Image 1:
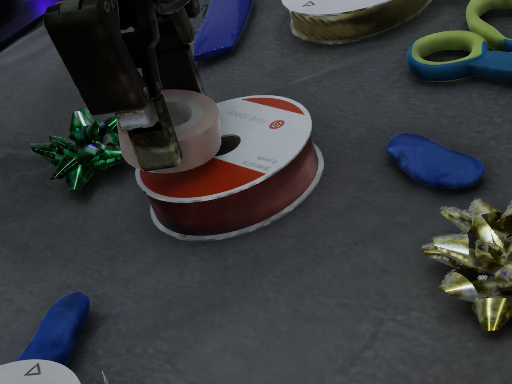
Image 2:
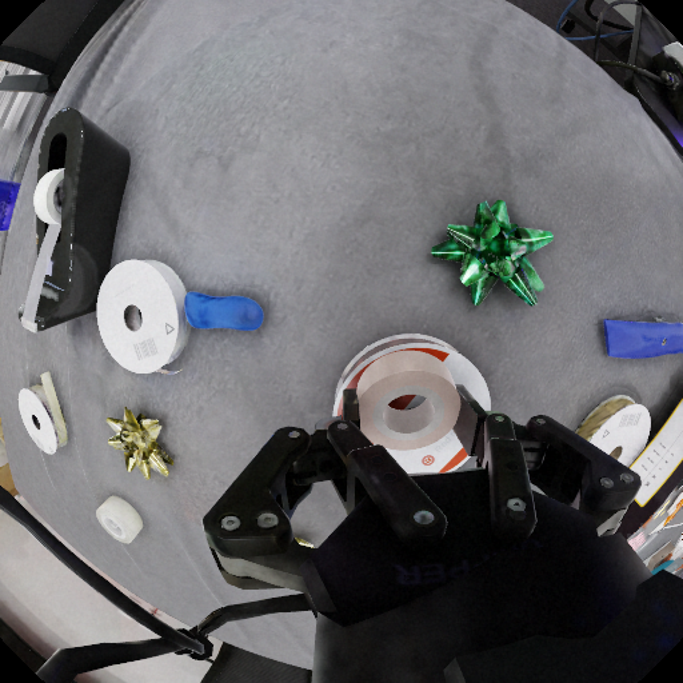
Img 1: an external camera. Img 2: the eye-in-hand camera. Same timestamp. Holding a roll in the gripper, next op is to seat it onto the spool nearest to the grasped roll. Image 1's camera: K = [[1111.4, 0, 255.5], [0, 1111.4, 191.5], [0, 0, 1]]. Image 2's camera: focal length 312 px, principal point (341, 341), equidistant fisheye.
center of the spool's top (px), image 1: (222, 144)
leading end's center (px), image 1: (171, 145)
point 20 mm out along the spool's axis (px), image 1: (210, 113)
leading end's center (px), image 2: (405, 392)
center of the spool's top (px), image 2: (414, 422)
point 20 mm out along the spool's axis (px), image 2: (419, 439)
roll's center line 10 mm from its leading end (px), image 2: (407, 403)
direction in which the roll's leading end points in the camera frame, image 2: [0.07, -0.47, 0.88]
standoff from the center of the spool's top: 9.4 mm
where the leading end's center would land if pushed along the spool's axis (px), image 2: (403, 385)
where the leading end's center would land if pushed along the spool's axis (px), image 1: (177, 160)
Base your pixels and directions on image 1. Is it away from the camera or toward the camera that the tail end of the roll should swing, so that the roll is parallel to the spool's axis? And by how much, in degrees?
away, 6°
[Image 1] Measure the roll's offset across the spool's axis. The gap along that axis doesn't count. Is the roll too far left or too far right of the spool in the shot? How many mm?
Left, 25.4 mm
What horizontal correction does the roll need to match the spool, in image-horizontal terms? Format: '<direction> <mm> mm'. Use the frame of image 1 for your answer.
right 25.4 mm
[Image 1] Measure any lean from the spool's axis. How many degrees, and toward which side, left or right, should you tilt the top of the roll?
13 degrees, left
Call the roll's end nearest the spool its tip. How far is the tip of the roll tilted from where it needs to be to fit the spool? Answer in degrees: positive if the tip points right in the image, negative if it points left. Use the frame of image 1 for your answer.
-13°
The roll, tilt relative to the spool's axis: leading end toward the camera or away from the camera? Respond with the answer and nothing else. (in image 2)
toward
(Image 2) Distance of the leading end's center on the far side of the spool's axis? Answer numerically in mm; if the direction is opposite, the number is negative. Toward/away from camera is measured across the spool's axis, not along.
-25.5
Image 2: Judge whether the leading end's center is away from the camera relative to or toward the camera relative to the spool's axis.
toward
